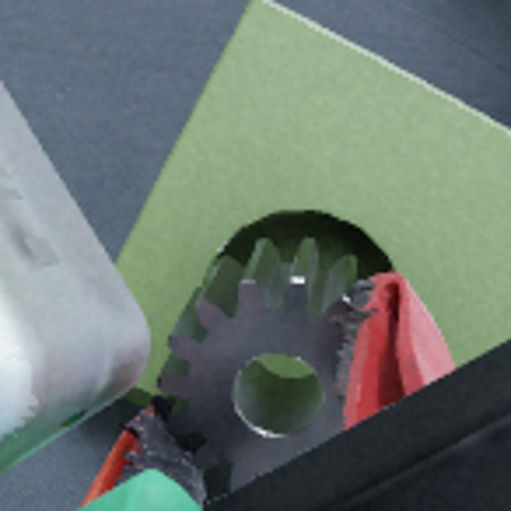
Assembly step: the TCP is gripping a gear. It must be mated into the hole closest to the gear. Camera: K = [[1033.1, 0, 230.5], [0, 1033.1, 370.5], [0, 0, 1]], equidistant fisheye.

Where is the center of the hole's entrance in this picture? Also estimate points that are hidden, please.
(300, 313)
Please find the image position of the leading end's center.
(291, 341)
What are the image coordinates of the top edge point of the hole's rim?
(301, 209)
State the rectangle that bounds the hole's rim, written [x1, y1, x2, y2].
[199, 210, 405, 414]
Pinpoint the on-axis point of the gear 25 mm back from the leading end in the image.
(278, 394)
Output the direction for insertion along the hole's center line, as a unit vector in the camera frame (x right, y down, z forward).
[0.11, -0.21, 0.97]
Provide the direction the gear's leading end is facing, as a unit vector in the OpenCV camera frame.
[0.15, -0.39, 0.91]
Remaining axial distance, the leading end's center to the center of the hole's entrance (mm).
Hard to tell from nearly end-on: probably 3 to 26 mm. A side view would help.
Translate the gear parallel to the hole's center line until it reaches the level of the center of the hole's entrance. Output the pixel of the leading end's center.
(296, 326)
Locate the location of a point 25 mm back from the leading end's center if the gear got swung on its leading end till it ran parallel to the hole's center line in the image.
(283, 368)
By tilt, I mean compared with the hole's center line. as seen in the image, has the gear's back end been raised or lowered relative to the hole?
it's been lowered.
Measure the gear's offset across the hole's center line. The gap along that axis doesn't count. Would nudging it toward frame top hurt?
No
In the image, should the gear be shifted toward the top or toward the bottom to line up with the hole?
Toward the top
